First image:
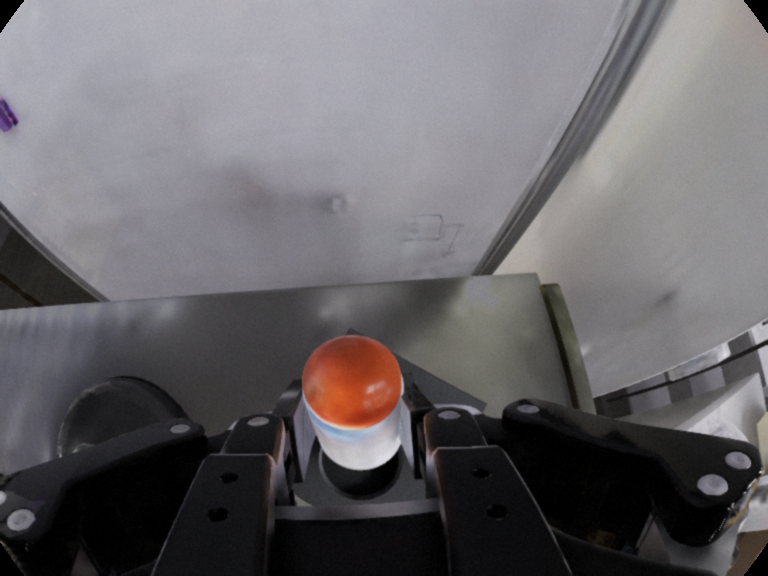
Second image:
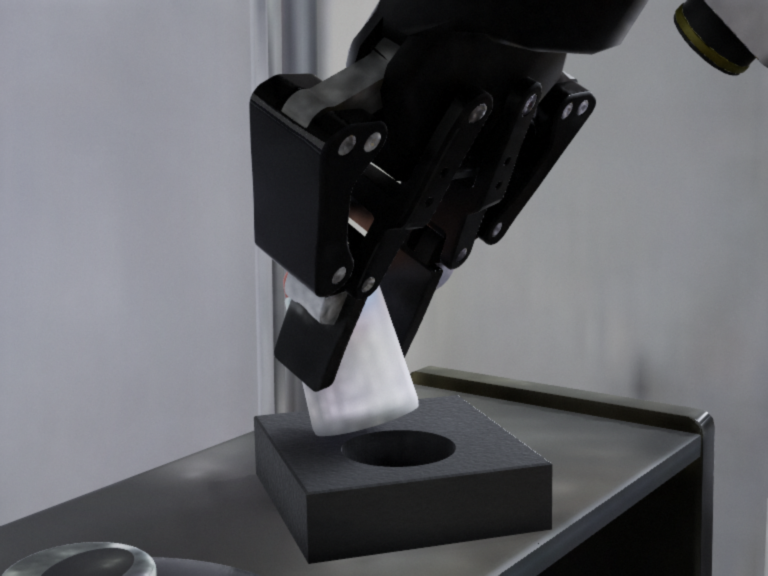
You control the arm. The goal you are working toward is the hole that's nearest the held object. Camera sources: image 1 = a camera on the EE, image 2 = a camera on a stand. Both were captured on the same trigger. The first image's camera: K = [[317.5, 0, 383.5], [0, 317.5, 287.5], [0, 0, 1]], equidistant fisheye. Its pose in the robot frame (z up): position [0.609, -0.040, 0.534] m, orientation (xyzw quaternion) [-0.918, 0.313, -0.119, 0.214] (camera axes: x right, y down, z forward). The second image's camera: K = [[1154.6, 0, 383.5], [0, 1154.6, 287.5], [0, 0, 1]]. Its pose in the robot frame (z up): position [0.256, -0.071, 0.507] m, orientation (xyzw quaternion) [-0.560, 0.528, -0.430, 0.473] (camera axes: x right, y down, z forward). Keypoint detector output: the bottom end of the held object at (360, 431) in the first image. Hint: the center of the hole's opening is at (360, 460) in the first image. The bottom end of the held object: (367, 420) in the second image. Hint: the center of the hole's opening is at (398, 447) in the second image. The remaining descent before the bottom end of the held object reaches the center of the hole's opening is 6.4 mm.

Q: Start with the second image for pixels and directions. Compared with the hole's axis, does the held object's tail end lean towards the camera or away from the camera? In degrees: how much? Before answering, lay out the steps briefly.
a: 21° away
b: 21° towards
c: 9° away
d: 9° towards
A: If it were straight, the held object would be seen about 73° from end-on
It's seen about 82° from end-on
Its tail end leans 82 - 73 = 9° away from the camera, so its leading end points towards the camera
Answer: c
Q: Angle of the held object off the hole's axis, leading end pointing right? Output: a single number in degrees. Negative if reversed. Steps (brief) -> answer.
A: Leading end at (367, 420)
20 mm back along its center line: (350, 361)
If it were straight, that would be at (366, 360)
The difference has a component of 15.5 px left
At about 3.11 px/mm, that's 15.5 / 3.11 = 5.0 mm
Its tail end leans asin(5.0 / 20) = 14° that way, so its leading end points right
Answer: 14
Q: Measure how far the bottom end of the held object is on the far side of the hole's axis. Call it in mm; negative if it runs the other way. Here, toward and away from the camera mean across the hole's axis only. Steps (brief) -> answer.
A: Leading end at (367, 420), hole at (398, 447)
Gap along the axis ≈ 6.4 mm
Pushed straight in, it lands at (367, 439)
Its miss has a component of 8.7 px away from the camera
Scale that way ≈ 0.98 px/mm
Offset = 8.7 / 0.98 = 8.9 mm
Answer: 8.9
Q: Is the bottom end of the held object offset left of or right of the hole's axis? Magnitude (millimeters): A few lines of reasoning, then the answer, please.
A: Leading end at (367, 420), hole at (398, 447)
Gap along the axis ≈ 6.4 mm
Pushed straight in, it lands at (367, 439)
Its miss has a component of 30.5 px left
Scale that way ≈ 3.12 px/mm
Offset = 30.5 / 3.12 = 9.8 mm
Answer: Left, 9.8 mm
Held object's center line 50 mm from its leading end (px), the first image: (351, 376)
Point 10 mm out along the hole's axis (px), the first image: (361, 462)
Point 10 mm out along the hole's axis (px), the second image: (397, 417)
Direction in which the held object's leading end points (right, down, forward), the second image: [0.27, 0.96, 0.04]
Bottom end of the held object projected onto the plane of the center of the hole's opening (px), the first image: (360, 431)
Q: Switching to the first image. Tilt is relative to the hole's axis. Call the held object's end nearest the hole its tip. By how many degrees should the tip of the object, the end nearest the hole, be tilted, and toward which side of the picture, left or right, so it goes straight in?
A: 4° to the left
